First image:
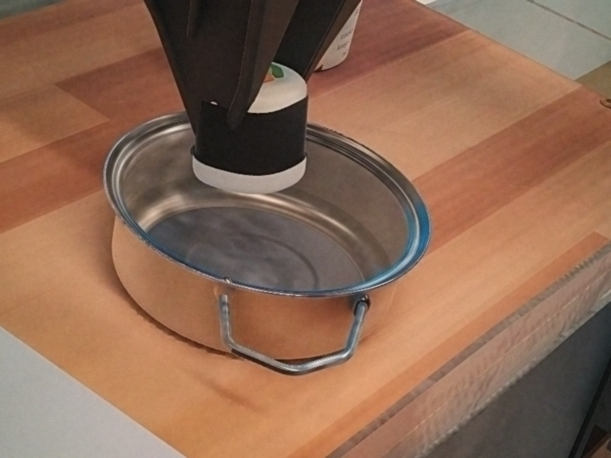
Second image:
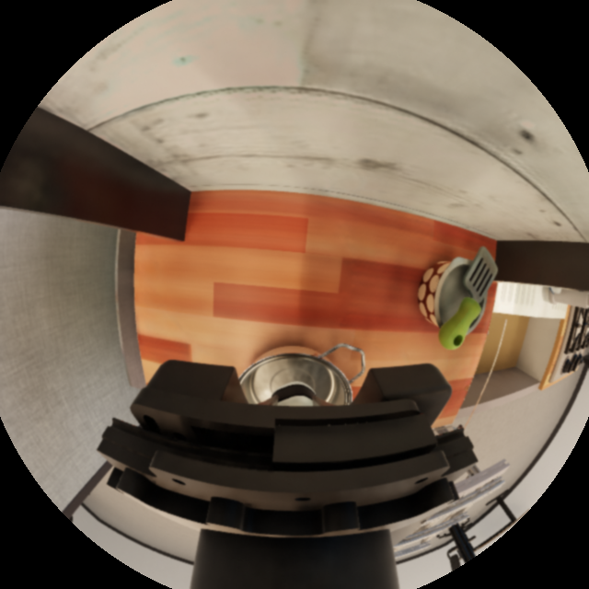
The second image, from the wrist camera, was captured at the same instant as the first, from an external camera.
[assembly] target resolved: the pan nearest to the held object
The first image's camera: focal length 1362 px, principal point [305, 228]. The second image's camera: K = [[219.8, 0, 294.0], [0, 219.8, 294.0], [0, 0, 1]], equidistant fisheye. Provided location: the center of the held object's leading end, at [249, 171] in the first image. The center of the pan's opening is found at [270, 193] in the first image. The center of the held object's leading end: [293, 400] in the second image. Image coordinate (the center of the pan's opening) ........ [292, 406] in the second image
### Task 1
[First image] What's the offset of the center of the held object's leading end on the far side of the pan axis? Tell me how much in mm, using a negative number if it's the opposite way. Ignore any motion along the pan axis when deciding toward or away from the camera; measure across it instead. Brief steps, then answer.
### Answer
The first image: leading end at [249, 171], pan at [270, 193]
The second image: leading end at [293, 400], pan at [292, 406]
Let g be the gap along the axis, d the offset away from the first image's camera, and s the offset to the right in the first image
s ≈ -7.4 mm
In the first image it looks 5.0 mm out along the axis: 0.85 g + 0.53 d + 0.01 s = 5.0
In the second image it looks 0.8 mm across the axis (right is positive): 0.89 d + 0.47 s = 0.8
Solving: g = 3.0 mm, d = 4.8 mm
So: 4.8
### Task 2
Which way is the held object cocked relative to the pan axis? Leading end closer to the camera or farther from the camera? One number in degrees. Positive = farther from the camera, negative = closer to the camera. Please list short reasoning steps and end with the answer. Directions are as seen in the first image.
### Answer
If it were straight, the held object would be seen about 59° from end-on
It's seen about 65° from end-on
Its rear end leans 65 - 59 = 6° farther from the camera, so its leading end points closer to the camera
So: -6
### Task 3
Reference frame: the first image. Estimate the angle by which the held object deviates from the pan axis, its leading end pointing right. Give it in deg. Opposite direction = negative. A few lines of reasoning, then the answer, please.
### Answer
Leading end at [249, 171]
20 mm back along its center line: [252, 109]
If it were straight, that would be at [261, 113]
The difference has a component of 10.3 px left
At about 3.45 px/mm, that's 10.3 / 3.45 = 3.0 mm
Its rear end leans asin(3.0 / 20) = 9° that way, so its leading end points right
So: 9
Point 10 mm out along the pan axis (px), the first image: [276, 165]
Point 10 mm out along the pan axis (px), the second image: [292, 414]
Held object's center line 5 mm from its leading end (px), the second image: [293, 403]
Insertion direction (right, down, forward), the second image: [-0.01, -0.17, 0.99]
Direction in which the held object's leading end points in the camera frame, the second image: [-0.02, 0.01, 1.00]
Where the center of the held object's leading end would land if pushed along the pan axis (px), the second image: [293, 398]
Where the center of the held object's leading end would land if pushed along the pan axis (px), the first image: [247, 179]
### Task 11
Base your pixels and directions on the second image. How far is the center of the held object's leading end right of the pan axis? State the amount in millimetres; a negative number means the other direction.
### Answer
0.9
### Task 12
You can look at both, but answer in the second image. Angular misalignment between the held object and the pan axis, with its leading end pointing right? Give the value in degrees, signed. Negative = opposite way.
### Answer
-1
